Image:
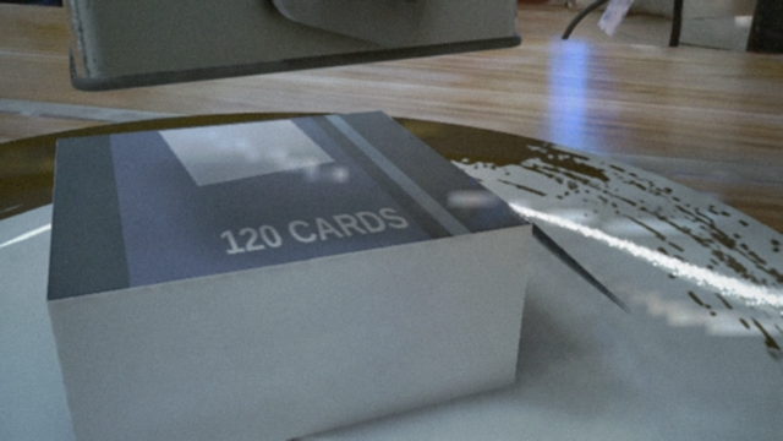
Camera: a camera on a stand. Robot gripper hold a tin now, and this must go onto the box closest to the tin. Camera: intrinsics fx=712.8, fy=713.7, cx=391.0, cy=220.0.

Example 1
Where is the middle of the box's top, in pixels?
(268, 175)
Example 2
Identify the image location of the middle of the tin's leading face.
(285, 49)
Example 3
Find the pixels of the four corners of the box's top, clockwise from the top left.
(55, 137), (385, 109), (541, 222), (42, 301)
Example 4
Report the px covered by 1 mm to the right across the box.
4.9
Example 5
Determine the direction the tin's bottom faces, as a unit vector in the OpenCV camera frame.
[0.04, 0.93, 0.37]
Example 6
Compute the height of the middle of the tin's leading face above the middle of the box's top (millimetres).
27.5 mm
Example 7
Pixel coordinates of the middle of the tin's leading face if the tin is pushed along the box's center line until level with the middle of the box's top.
(290, 188)
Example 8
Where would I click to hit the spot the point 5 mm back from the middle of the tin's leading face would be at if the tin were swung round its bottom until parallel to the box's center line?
(284, 21)
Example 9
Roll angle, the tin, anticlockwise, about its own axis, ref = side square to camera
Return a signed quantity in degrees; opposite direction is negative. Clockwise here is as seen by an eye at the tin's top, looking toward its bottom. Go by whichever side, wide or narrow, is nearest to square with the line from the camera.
+15
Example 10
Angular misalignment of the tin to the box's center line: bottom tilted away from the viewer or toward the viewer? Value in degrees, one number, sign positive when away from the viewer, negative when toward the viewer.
-4
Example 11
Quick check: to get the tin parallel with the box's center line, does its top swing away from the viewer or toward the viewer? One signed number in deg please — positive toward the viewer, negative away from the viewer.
+4
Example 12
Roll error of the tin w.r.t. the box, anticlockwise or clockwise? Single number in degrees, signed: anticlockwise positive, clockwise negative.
+2
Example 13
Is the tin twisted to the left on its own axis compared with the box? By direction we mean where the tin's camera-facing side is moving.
No
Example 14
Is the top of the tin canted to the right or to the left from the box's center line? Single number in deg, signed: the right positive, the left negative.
-3
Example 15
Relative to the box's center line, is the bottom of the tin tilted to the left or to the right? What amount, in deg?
Right, 3°
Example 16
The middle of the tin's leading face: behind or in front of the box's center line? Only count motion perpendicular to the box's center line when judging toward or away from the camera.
In front
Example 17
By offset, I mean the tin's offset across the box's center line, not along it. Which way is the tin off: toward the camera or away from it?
Toward the camera, 7.9 mm.
